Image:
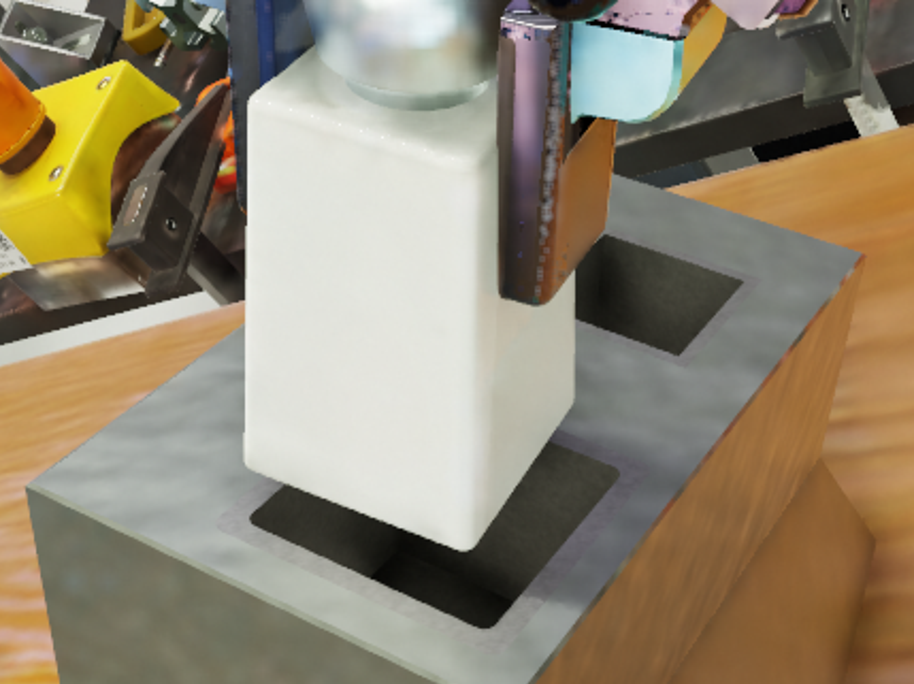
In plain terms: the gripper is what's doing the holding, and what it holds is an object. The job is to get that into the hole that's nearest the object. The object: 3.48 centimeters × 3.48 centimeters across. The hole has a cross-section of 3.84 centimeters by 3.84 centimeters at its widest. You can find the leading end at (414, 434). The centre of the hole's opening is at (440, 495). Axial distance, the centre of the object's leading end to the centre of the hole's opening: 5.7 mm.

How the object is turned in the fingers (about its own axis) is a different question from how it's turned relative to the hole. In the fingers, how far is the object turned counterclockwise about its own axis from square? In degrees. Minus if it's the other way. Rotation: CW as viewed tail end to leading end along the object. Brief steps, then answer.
Across its leading end, its midline runs from (307, 395) to (526, 475)
Square in the fingers, that would run from (305, 396) to (527, 473)
So it's rolled about 1° clockwise
So: -1
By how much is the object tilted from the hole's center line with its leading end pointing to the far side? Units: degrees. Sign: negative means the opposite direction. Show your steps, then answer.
If it were straight, the object would be seen about 52° from end-on
It's seen about 47° from end-on
Its tail end leans 52 - 47 = 5° to the near side, so its leading end points to the far side
So: 5
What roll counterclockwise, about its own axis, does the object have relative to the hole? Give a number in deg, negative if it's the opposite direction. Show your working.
Across its leading end, its midline runs from (307, 395) to (526, 475)
Matched to the hole, that would run from (312, 389) to (521, 481)
So it's rolled about 5° counterclockwise
So: 5
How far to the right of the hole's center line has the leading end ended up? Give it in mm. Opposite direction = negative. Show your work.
Leading end at (414, 434), hole at (440, 495)
Gap along the axis ≈ 5.7 mm
Pushed straight in, it lands at (413, 465)
Its miss has a component of 27.6 px left
Scale that way ≈ 7.11 px/mm
Offset = 27.6 / 7.11 = 3.9 mm
So: -3.9
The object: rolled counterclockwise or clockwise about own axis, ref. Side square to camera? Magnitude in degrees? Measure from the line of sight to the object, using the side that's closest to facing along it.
clockwise, 28 deg
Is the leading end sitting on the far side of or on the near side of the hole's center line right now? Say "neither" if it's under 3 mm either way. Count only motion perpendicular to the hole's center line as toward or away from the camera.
far side
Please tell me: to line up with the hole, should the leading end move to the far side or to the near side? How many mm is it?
near side, 6.3 mm
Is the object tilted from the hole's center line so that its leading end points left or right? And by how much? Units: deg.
right, 1 deg
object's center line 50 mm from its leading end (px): (416, 123)
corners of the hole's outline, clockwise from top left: (243, 520), (400, 381), (624, 471), (488, 633)
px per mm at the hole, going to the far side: 4.7
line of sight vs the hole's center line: 50 deg
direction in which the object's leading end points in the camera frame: [-0.05, 0.75, 0.66]
